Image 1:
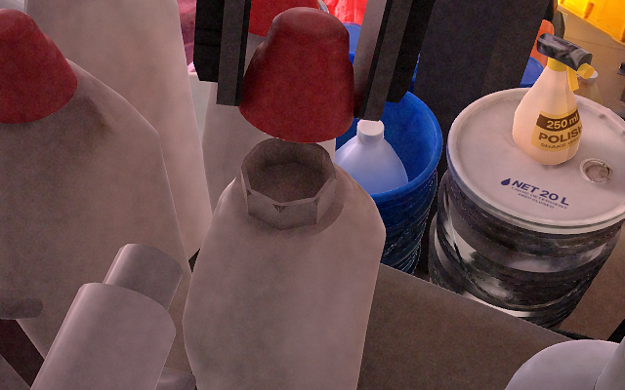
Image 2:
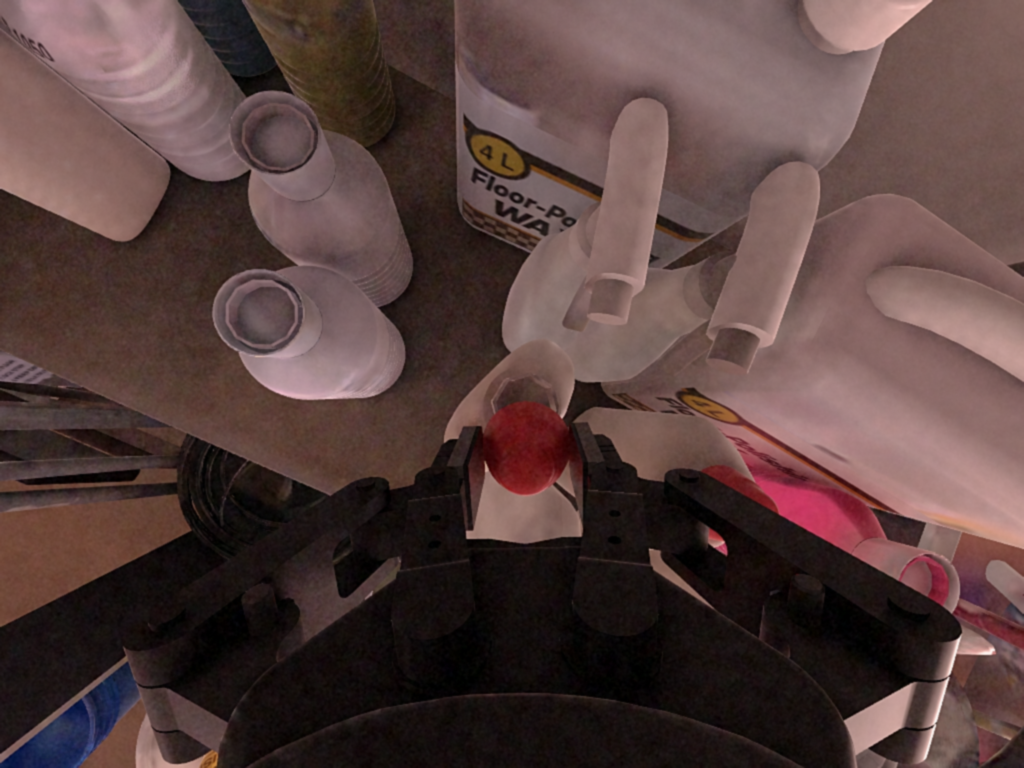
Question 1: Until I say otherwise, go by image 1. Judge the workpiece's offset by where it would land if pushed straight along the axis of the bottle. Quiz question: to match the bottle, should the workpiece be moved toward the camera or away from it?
Toward it

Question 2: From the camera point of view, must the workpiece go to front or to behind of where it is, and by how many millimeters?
To front, 14.9 mm

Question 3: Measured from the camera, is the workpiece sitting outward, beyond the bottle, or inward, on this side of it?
Outward

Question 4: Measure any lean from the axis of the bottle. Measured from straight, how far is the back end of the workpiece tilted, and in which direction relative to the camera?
8°, away from the camera

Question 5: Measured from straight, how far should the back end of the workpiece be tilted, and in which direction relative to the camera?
8°, toward the camera

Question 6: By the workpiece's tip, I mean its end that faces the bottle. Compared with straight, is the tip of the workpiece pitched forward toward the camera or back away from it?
The tip is pitched forward toward the camera.

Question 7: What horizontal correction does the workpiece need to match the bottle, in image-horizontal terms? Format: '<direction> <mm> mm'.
left 2.2 mm

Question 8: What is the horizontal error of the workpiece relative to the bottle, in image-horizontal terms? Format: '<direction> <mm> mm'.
right 2.2 mm

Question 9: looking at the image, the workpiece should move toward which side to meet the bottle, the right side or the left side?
the left side

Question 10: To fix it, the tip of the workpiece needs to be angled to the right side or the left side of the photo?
It needs to be angled to the right side.

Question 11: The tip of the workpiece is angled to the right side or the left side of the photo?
It is angled to the left side.

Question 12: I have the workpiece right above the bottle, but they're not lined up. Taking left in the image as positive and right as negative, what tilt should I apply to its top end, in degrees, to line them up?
10°
